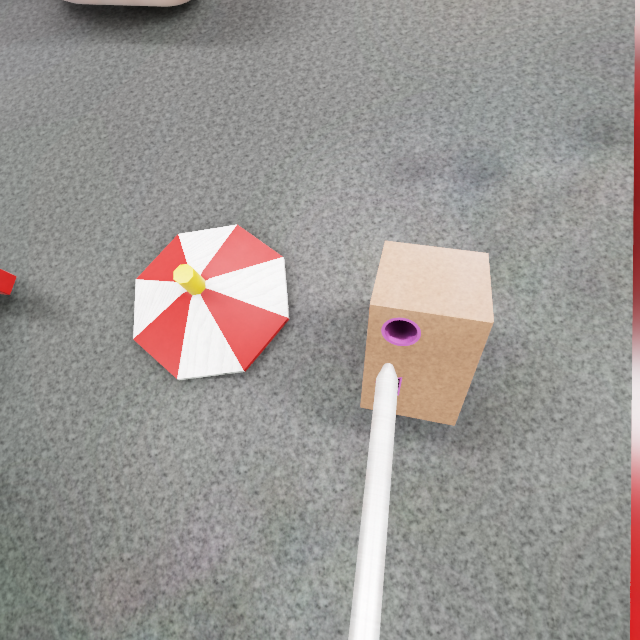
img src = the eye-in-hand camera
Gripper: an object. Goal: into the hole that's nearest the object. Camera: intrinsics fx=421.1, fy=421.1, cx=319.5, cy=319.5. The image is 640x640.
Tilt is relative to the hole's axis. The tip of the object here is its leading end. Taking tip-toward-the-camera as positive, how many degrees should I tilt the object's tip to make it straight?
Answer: -11 degrees

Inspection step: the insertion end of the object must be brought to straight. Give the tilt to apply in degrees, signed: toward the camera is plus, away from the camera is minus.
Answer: -11°

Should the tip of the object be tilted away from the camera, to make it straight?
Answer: Yes

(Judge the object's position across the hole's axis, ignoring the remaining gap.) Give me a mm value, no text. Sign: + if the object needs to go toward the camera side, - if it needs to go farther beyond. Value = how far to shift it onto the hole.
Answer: 8

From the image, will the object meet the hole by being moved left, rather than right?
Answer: No

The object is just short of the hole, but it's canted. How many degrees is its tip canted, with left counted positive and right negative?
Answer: +3°

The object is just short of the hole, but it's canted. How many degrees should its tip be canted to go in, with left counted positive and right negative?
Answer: -3°
